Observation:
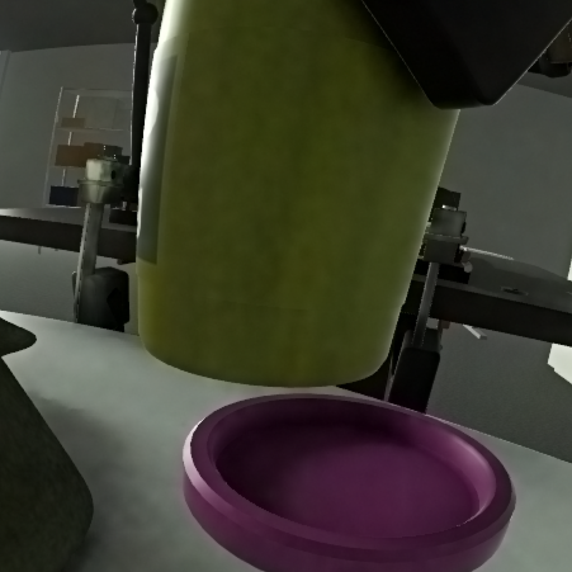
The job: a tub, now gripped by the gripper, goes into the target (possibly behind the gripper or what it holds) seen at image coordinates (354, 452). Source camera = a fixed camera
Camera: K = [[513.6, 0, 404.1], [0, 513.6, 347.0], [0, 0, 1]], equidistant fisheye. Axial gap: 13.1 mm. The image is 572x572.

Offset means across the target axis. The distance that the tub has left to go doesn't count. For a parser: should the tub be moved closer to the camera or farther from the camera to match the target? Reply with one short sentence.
It should be moved closer to the camera.

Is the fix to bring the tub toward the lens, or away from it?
Toward the lens, 4.5 mm.

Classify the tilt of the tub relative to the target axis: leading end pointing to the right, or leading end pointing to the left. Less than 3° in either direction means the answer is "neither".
neither

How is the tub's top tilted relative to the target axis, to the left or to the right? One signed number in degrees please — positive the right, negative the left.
-1
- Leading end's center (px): (262, 345)
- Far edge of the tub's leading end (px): (276, 319)
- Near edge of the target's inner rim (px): (362, 534)
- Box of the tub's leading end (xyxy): [138, 316, 385, 389]
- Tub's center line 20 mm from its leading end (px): (279, 209)
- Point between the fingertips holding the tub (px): (271, 84)
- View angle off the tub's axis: 75°
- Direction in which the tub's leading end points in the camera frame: [-0.17, 0.96, 0.23]
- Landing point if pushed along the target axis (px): (254, 425)
